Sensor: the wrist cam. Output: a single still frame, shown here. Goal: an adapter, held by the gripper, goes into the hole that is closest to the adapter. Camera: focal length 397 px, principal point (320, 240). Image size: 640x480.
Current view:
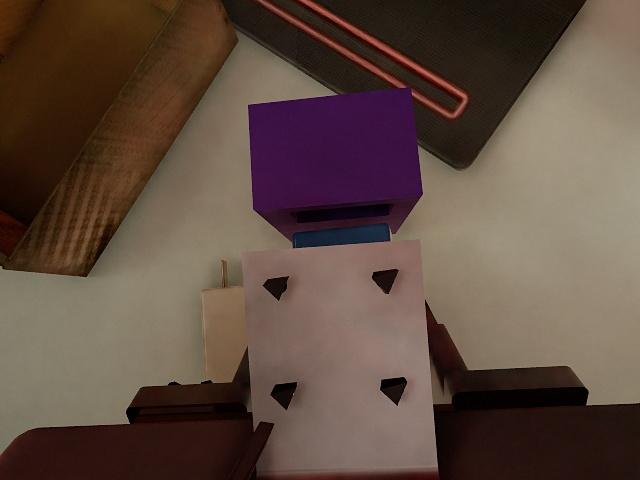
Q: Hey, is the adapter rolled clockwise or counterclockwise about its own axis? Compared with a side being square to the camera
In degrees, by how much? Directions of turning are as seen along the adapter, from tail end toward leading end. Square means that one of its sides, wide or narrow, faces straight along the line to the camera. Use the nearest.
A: counterclockwise, 9°
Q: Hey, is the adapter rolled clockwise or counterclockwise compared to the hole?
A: counterclockwise
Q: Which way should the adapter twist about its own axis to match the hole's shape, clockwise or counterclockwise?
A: clockwise
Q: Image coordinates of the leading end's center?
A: (342, 228)
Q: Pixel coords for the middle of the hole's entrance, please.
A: (342, 214)
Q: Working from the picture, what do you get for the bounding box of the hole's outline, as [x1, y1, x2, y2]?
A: [289, 203, 394, 223]
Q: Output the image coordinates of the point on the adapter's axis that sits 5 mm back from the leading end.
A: (343, 241)
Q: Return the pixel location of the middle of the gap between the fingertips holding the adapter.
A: (346, 295)
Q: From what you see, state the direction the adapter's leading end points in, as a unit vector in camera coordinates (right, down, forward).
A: [-0.07, -0.99, 0.14]
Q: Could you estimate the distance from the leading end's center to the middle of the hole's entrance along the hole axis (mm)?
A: 5.8 mm
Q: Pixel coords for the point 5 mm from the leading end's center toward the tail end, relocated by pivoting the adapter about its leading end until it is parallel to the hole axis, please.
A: (343, 241)
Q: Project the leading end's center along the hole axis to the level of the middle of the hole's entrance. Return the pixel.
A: (341, 214)
